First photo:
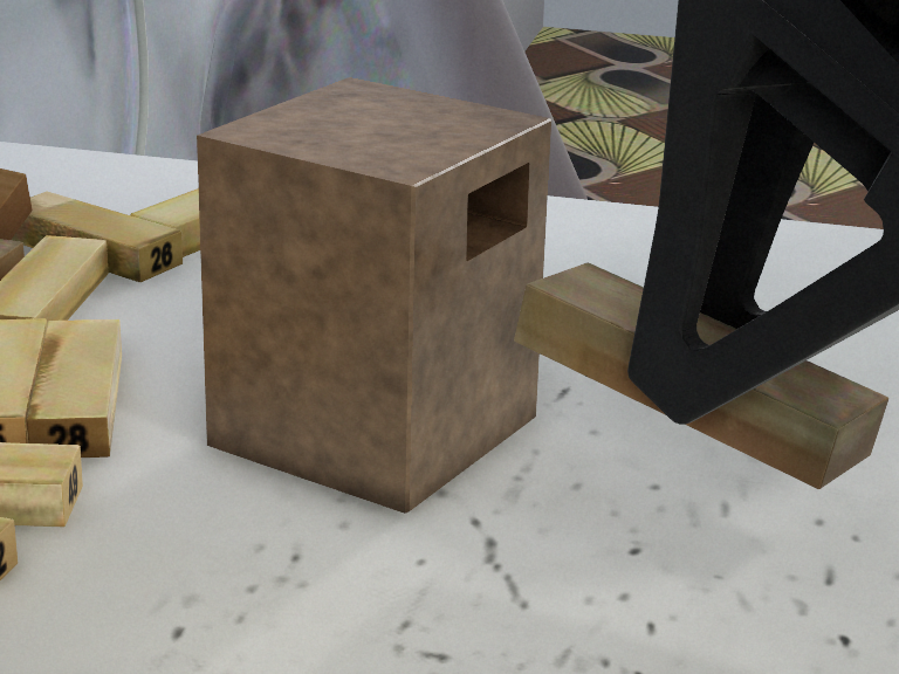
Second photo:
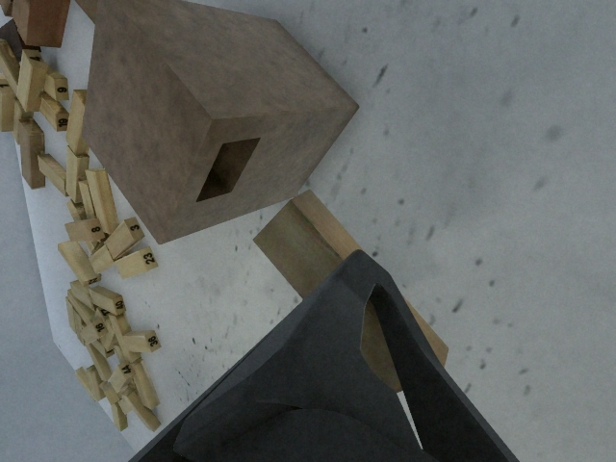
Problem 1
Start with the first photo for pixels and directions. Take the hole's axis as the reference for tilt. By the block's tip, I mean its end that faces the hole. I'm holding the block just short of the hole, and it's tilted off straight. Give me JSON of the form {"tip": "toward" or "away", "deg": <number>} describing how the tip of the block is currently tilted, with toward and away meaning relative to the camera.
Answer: {"tip": "away", "deg": 1.7}

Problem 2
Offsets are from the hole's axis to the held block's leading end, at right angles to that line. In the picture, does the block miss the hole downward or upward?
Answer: It misses downward in the picture.

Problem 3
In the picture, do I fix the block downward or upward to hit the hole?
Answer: Fix it upward in the picture.

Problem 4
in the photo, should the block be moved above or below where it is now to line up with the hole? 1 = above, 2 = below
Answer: 1

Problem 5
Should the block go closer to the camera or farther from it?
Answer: Farther

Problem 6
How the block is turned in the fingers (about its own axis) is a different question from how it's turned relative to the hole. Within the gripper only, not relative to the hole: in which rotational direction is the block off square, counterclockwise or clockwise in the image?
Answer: Counterclockwise

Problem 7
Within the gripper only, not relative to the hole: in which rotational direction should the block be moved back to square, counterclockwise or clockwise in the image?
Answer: Clockwise

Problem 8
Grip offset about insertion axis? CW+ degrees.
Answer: -5.7°

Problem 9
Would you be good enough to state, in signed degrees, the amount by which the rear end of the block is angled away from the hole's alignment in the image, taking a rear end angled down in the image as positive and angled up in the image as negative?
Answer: +9.1°

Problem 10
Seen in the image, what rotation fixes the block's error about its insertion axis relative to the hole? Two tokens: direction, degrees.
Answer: anticlockwise 5.5

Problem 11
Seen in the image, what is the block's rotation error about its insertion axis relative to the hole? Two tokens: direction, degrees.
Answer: clockwise 5.5
